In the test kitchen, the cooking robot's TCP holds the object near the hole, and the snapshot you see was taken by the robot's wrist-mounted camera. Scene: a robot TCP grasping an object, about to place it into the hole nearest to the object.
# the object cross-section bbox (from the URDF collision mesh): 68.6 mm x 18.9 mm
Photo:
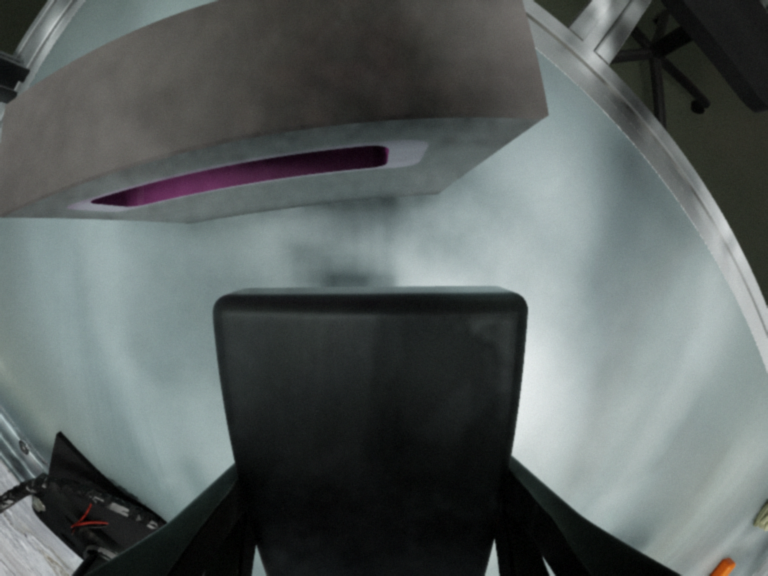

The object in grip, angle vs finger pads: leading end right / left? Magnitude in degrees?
0 degrees

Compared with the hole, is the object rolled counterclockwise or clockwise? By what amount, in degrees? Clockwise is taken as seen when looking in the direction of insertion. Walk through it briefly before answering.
Across its leading end, its midline runs from (225, 291) to (514, 288)
Matched to the hole, that would run from (226, 290) to (514, 288)
So it's rolled about 0°
=> 0 degrees

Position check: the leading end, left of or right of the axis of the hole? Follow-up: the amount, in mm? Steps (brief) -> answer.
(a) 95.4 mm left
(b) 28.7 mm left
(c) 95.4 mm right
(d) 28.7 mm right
Leading end at (369, 289), hole at (227, 177)
Gap along the axis ≈ 27.8 mm
Pushed straight in, it lands at (357, 163)
Its miss has a component of 132.2 px right
Scale that way ≈ 4.61 px/mm
Offset = 132.2 / 4.61 = 28.7 mm
=> d

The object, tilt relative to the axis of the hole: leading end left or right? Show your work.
Leading end at (369, 289)
50 mm back along its center line: (372, 479)
If it were straight, that would be at (388, 477)
The difference has a component of 15.4 px left
At about 3.78 px/mm, that's 15.4 / 3.78 = 4.1 mm
Its tail end leans asin(4.1 / 50) = 5° that way, so its leading end points right
=> right
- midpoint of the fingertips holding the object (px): (373, 485)
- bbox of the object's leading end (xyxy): [210, 284, 529, 296]
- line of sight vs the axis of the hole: 78 degrees
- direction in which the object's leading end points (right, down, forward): [-0.01, -0.99, -0.13]
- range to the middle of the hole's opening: 8.2 cm
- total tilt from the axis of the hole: 5 degrees
